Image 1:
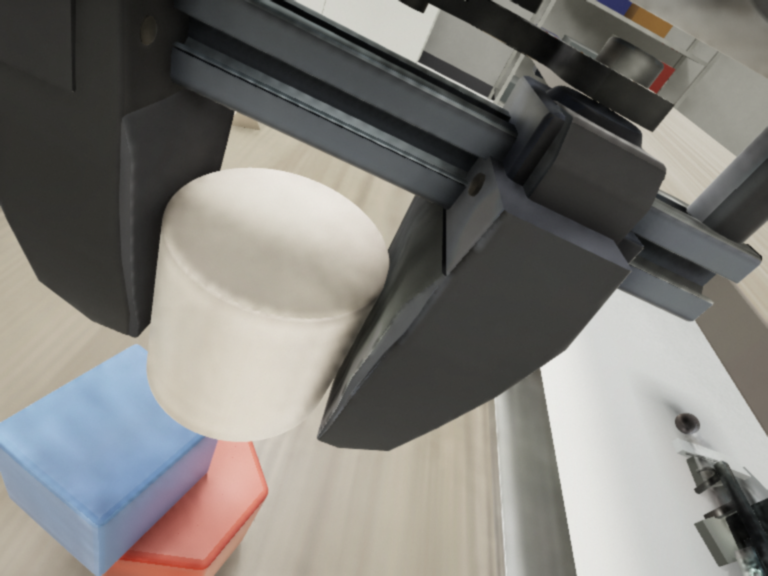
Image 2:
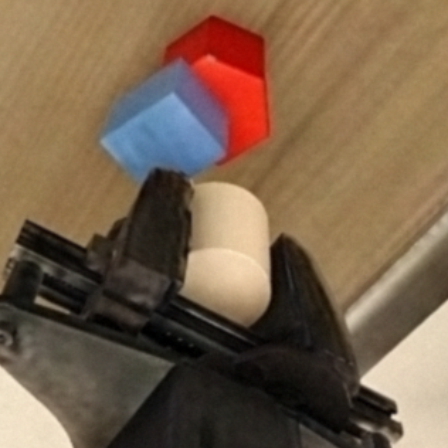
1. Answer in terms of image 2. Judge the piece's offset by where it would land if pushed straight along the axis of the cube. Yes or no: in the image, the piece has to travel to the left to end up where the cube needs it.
Yes

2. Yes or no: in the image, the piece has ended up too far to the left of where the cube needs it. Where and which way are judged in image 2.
No

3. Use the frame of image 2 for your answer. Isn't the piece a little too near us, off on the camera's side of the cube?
No

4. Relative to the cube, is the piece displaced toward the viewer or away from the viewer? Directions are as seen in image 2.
Away from the viewer
